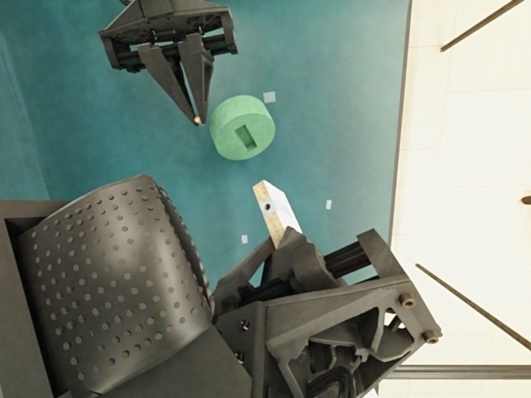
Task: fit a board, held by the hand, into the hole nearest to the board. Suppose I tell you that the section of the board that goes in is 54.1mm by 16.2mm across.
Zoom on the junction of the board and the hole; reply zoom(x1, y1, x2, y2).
zoom(190, 90, 350, 250)
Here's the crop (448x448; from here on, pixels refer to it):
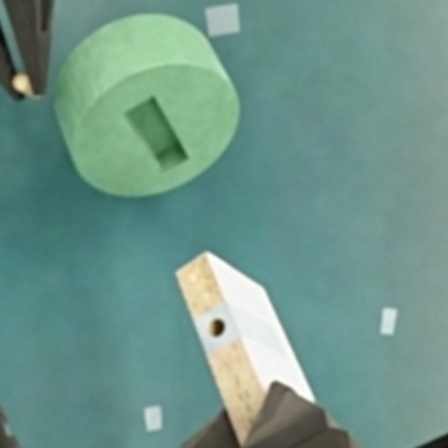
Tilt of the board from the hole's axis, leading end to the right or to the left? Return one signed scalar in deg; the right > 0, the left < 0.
1.3
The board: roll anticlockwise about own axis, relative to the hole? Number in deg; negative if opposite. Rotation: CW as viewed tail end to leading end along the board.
13.7
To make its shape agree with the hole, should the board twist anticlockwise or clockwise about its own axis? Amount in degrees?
Clockwise, 13.7°
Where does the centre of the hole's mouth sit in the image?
[158, 138]
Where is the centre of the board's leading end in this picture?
[222, 281]
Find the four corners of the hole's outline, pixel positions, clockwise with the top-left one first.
[121, 113], [153, 95], [190, 158], [162, 173]
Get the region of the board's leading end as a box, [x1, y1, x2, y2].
[176, 252, 262, 305]
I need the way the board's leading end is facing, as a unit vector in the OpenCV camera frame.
[-0.33, -0.82, 0.46]
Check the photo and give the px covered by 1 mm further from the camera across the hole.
1.3
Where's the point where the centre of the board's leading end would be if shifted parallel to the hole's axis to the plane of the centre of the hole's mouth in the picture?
[157, 136]
